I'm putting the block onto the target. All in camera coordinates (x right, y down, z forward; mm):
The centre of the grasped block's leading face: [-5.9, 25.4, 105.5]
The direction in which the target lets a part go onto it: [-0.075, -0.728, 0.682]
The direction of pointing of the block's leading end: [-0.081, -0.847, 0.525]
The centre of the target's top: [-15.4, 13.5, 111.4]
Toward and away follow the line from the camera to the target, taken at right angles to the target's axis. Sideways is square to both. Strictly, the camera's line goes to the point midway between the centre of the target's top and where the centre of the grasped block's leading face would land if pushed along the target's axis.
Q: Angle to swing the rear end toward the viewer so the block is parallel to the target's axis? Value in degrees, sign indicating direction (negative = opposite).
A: 11

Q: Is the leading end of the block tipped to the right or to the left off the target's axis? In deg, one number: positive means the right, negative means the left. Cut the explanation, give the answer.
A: -1

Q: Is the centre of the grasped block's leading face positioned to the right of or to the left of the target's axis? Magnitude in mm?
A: 8.8 mm right

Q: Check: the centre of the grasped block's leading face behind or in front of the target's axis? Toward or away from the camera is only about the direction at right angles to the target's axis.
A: Behind
